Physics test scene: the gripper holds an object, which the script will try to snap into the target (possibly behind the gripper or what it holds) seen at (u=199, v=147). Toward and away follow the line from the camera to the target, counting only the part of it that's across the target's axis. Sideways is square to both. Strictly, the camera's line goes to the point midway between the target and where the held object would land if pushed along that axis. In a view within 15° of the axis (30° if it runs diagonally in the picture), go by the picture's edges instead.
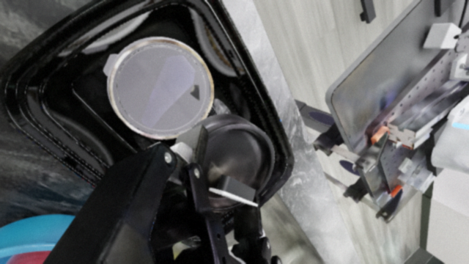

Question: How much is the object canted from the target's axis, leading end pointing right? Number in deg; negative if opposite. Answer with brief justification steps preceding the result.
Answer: Leading end at [220, 155]
50 mm back along its center line: [247, 190]
If it were straight, that would be at [248, 191]
The difference has a component of 0.0 px left
At about 1.55 px/mm, that's 0.0 / 1.55 = 0.0 mm
Its tail end leans asin(0.0 / 50) = 0° that way
=> 0
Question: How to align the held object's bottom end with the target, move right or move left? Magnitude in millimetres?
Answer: 10.7 mm left
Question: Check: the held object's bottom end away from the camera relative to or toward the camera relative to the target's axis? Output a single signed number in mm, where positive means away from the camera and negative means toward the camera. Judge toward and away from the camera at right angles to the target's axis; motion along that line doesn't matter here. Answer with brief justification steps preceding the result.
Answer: Leading end at [220, 155], target at [199, 147]
Gap along the axis ≈ 7.0 mm
Pushed straight in, it lands at [217, 152]
Its miss has a component of 14.9 px away from the camera
Scale that way ≈ 0.98 px/mm
Offset = 14.9 / 0.98 = 15.2 mm
=> 15.2
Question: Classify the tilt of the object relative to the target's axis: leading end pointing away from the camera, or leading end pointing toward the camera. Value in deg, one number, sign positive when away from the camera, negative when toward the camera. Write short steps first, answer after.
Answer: If it were straight, the object would be seen about 36° from end-on
It's seen about 35° from end-on
Its tail end leans 36 - 35 = 1° toward the camera, so its leading end points away from the camera
=> 1
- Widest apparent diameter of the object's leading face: 89 px
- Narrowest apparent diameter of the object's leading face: 73 px
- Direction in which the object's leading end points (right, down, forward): [-0.41, -0.35, 0.84]
